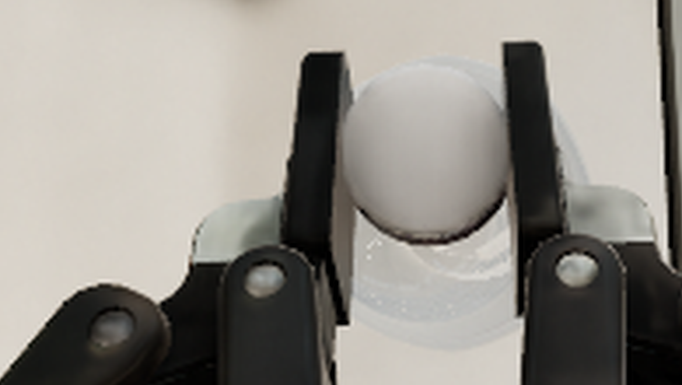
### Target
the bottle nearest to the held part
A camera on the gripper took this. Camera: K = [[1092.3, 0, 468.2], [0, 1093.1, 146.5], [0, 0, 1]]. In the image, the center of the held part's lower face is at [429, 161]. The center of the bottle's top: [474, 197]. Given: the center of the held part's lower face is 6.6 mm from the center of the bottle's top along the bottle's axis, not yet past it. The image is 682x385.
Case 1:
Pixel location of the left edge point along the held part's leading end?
[343, 161]

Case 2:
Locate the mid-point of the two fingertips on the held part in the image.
[425, 84]

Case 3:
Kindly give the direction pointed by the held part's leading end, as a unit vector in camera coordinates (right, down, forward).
[0.00, 0.13, 0.99]

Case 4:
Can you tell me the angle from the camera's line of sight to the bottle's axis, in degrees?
7°

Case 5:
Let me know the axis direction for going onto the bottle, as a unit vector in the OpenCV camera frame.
[-0.12, 0.07, 0.99]

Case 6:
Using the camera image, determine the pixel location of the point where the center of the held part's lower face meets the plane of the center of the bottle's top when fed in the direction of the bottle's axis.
[426, 163]

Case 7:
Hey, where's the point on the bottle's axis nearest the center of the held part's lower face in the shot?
[479, 196]

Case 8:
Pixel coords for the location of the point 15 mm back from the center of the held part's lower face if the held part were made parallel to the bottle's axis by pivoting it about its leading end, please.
[437, 155]

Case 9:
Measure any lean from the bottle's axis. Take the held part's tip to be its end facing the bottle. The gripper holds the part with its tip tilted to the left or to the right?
The tip is tilted to the right.

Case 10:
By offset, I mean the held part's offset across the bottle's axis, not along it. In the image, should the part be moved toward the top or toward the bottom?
Bottom

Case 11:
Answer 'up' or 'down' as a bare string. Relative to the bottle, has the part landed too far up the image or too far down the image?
up

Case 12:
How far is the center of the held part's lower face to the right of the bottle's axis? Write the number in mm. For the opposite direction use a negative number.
-8

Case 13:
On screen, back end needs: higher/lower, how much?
Lower, 4°

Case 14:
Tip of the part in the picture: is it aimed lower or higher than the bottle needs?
lower

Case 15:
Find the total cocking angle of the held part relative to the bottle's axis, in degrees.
8°
